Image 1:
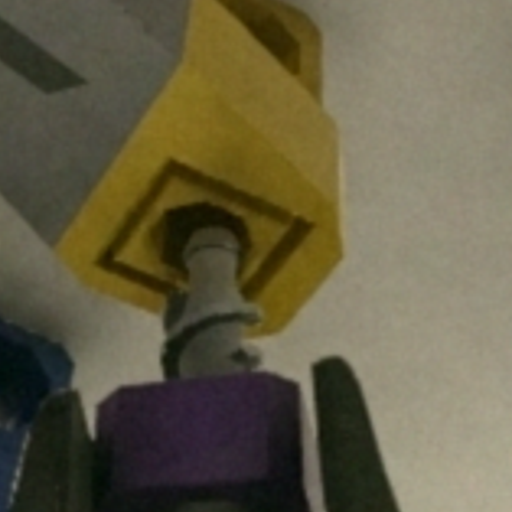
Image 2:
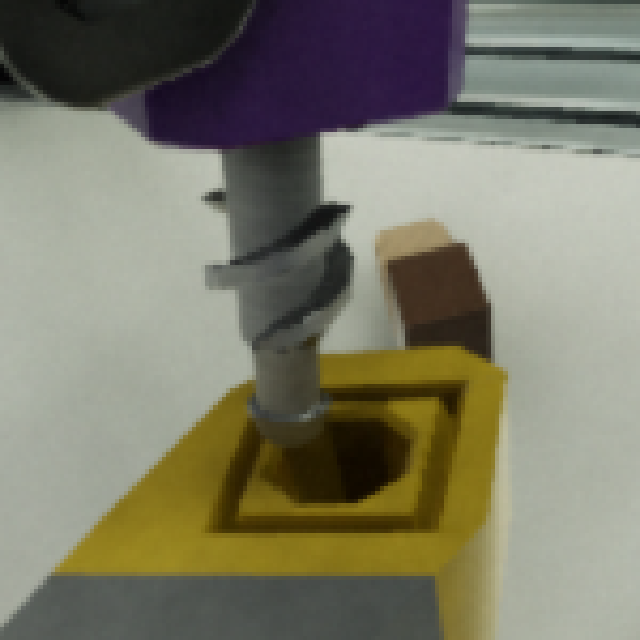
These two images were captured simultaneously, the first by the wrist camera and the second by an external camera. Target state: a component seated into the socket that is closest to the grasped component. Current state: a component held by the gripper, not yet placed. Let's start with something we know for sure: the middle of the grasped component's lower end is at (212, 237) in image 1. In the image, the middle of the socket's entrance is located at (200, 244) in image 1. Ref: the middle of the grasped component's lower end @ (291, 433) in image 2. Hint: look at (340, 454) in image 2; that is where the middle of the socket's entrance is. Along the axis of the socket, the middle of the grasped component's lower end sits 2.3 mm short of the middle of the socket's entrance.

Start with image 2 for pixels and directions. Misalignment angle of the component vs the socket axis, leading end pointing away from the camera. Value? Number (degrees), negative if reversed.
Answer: -5
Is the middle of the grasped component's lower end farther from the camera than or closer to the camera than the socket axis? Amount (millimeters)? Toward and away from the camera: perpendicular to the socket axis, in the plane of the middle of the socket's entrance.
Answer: Farther, 1.2 mm
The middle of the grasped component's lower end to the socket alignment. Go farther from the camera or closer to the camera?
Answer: Closer
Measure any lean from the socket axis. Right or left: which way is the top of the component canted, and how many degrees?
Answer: Right, 10 degrees
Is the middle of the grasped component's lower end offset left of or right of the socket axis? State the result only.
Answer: Left
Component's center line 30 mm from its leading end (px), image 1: (210, 492)
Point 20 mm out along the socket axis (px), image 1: (185, 381)
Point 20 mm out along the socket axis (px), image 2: (287, 202)
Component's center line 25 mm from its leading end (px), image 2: (264, 59)
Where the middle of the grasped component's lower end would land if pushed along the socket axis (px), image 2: (297, 457)
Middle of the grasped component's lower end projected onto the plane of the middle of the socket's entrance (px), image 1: (214, 223)
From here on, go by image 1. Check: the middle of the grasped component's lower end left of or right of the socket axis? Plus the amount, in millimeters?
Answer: Right, 1.4 mm
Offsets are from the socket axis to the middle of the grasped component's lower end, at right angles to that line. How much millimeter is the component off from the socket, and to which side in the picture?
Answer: 1.4 mm to the right
